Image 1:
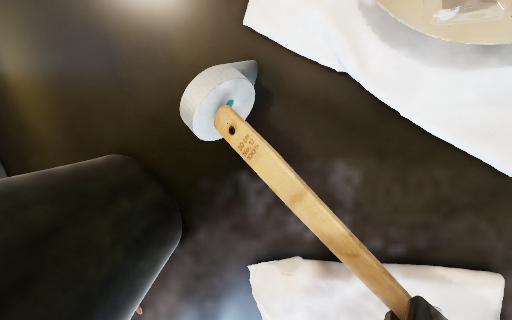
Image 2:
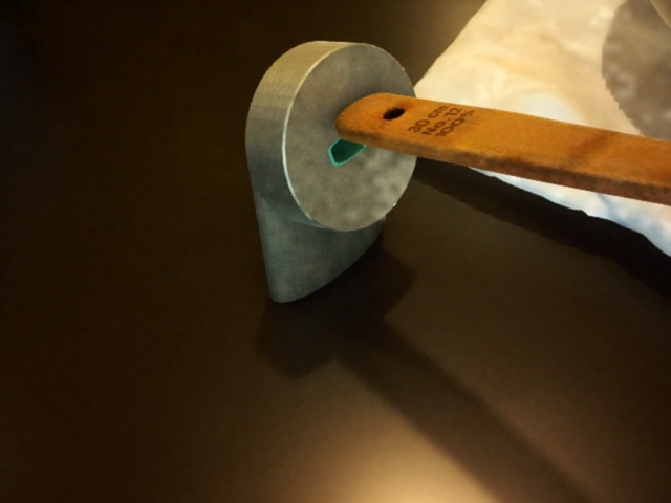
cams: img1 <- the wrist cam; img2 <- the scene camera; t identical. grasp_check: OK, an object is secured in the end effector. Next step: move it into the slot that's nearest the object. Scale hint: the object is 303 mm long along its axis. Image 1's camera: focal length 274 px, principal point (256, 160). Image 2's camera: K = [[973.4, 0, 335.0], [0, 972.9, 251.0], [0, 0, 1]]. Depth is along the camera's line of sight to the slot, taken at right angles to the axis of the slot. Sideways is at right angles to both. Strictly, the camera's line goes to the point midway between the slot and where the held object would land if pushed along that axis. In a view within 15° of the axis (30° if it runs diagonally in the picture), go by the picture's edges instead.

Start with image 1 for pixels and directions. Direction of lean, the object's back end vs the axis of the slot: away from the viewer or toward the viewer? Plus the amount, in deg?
2° away
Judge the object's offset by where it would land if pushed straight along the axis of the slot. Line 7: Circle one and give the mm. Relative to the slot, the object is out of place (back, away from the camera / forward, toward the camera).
Forward, toward the camera, 8 mm
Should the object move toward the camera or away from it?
away
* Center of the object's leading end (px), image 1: (219, 113)
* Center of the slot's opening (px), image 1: (226, 111)
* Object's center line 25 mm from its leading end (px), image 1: (238, 134)
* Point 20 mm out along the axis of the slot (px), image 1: (241, 127)
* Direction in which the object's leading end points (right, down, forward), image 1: [-0.64, -0.67, 0.37]
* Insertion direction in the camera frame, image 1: [-0.63, -0.66, 0.40]
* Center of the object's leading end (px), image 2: (352, 114)
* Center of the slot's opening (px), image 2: (356, 139)
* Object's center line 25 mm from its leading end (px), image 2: (408, 124)
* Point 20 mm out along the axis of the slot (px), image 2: (401, 146)
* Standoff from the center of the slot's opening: 2 mm
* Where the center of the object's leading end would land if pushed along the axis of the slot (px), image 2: (347, 114)
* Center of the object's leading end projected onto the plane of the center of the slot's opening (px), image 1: (217, 111)
